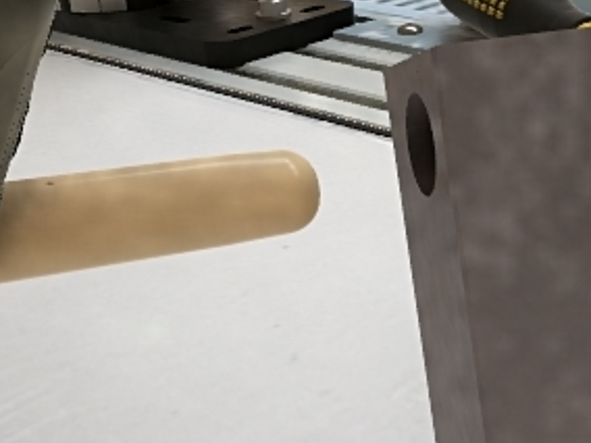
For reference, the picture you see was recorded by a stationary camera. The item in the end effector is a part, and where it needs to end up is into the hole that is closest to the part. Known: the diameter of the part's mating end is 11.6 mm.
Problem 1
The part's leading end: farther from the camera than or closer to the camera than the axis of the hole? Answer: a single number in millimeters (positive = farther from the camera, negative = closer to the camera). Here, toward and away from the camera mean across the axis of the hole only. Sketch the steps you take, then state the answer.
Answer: Leading end at (317, 187), hole at (420, 144)
Gap along the axis ≈ 11.6 mm
Pushed straight in, it lands at (407, 173)
Its miss has a component of 16.6 px farther from the camera
Scale that way ≈ 2.04 px/mm
Offset = 16.6 / 2.04 = 8.1 mm
Final answer: 8.1
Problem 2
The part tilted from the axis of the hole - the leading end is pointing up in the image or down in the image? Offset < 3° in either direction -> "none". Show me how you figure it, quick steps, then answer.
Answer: Leading end at (317, 187)
30 mm back along its center line: (67, 223)
If it were straight, that would be at (67, 223)
The difference has a component of 0.3 px up in the image
At about 8.53 px/mm, that's 0.3 / 8.53 = 0.0 mm
Its back end leans asin(0.0 / 30) = 0° that way
Final answer: none
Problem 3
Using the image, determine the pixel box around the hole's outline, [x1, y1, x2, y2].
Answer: [405, 92, 436, 196]
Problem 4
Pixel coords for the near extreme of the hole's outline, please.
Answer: (434, 142)
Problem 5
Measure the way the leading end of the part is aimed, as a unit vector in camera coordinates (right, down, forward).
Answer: [0.96, -0.15, 0.24]
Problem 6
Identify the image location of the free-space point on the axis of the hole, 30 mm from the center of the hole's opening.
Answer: (165, 180)
